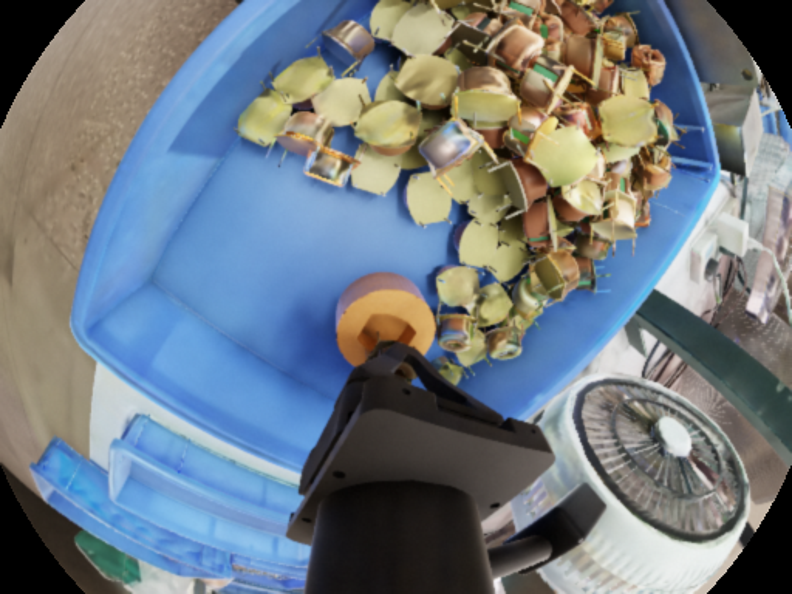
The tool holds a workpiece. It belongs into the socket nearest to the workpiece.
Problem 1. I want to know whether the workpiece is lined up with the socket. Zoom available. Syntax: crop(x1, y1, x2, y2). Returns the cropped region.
crop(330, 260, 490, 420)
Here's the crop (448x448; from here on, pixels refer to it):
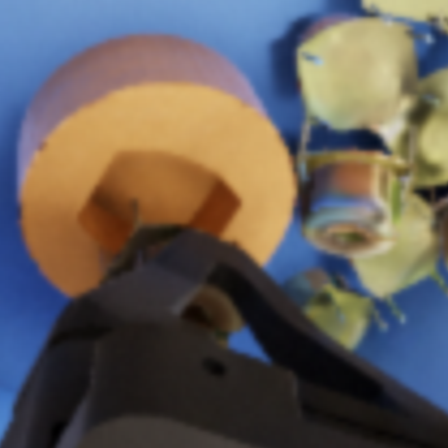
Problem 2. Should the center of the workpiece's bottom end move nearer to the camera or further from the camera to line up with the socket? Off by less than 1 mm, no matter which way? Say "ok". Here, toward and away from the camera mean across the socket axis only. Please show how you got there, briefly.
Leading end at (169, 246), socket at (160, 211)
Gap along the axis ≈ 2.0 mm
Pushed straight in, it lands at (168, 241)
Its miss has a component of 30.8 px further from the camera
Scale that way ≈ 3.41 px/mm
Offset = 30.8 / 3.41 = 9.0 mm
=> Nearer
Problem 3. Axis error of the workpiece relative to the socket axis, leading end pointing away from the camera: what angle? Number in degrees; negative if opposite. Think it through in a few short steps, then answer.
If it were straight, the workpiece would be seen about 37° from end-on
It's seen about 37° from end-on
Its tail end leans 37 - 37 = 0°
=> 0
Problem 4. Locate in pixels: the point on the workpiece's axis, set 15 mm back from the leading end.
(178, 285)
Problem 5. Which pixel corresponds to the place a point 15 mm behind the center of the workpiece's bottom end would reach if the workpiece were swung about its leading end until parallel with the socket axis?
(180, 285)
